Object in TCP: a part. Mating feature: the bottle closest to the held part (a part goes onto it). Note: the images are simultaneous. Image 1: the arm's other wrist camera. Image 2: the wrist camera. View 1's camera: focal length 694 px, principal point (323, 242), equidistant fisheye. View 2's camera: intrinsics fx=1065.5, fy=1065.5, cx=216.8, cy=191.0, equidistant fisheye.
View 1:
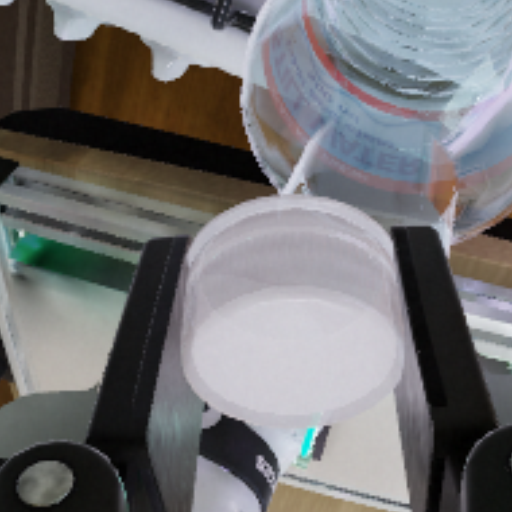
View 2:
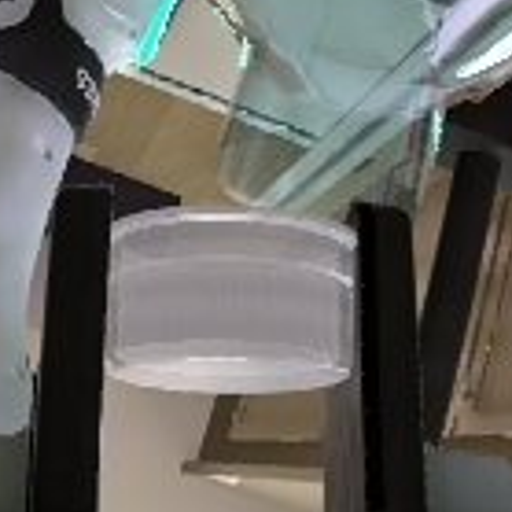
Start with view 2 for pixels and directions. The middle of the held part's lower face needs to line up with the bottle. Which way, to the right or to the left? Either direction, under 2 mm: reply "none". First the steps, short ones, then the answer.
Leading end at (230, 243), bottle at (315, 194)
Gap along the axis ≈ 8.2 mm
Pushed straight on, it lands at (250, 176)
Its miss has a component of 67.5 px to the left
Scale that way ≈ 8.92 px/mm
Offset = 67.5 / 8.92 = 7.6 mm
So: right
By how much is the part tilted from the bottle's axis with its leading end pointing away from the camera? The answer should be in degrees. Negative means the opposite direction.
-3
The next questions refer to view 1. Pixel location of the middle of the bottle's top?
(360, 243)
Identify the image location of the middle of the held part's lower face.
(292, 280)
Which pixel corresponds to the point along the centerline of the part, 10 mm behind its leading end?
(293, 338)
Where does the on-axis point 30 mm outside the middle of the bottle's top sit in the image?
(310, 419)
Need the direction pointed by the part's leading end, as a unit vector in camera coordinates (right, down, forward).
[-0.05, -0.66, 0.75]
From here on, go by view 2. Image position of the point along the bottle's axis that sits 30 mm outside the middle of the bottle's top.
(242, 452)
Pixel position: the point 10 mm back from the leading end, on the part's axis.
(228, 332)
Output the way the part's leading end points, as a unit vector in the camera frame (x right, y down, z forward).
[0.02, -0.95, 0.31]
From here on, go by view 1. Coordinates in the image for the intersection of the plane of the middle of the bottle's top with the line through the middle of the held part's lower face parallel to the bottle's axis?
(307, 240)
